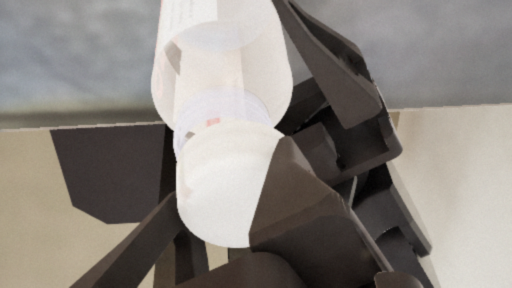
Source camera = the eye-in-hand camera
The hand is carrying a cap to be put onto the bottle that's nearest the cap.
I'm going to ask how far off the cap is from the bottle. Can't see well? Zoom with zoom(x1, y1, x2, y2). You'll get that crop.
zoom(100, 68, 320, 288)
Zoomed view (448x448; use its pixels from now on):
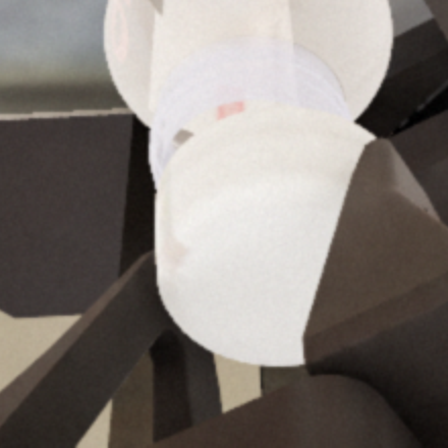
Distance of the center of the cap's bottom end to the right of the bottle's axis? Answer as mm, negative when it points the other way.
4.4
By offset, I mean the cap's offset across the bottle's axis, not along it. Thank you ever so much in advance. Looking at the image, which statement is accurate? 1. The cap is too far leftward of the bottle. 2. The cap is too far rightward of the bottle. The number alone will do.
2
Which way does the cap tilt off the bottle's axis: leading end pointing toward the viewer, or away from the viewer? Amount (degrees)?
away, 1 degree
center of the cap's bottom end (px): (281, 201)
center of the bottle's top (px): (254, 175)
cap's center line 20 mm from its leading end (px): (285, 285)
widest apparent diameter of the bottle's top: 200 px
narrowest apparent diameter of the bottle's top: 151 px
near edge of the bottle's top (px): (249, 94)
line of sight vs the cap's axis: 41 degrees
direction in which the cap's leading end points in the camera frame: [-0.06, -0.62, 0.78]
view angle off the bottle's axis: 40 degrees
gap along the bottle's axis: 7.3 mm
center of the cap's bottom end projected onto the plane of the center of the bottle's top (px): (279, 174)
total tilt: 1 degree
